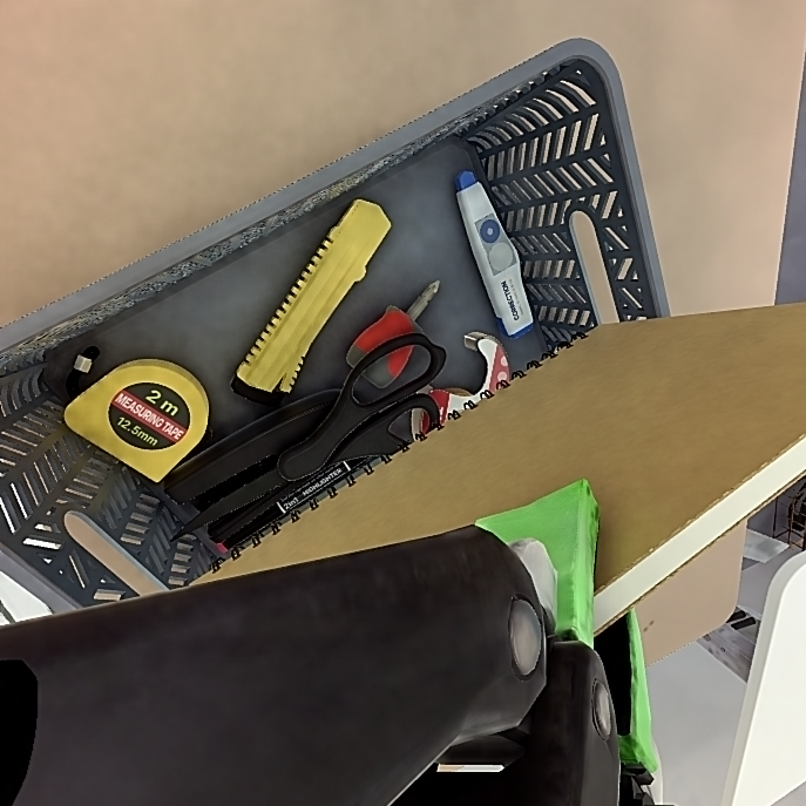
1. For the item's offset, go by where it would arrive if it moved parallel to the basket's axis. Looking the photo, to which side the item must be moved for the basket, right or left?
Right

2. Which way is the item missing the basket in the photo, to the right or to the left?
It's missing it to the left.

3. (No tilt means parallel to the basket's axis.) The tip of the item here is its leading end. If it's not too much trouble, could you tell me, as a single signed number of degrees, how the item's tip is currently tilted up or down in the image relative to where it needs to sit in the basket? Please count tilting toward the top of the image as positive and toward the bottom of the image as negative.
-10°

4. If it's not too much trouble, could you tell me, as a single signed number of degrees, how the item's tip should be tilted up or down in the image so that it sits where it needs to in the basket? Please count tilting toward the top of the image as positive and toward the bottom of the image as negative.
+10°

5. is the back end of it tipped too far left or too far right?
left
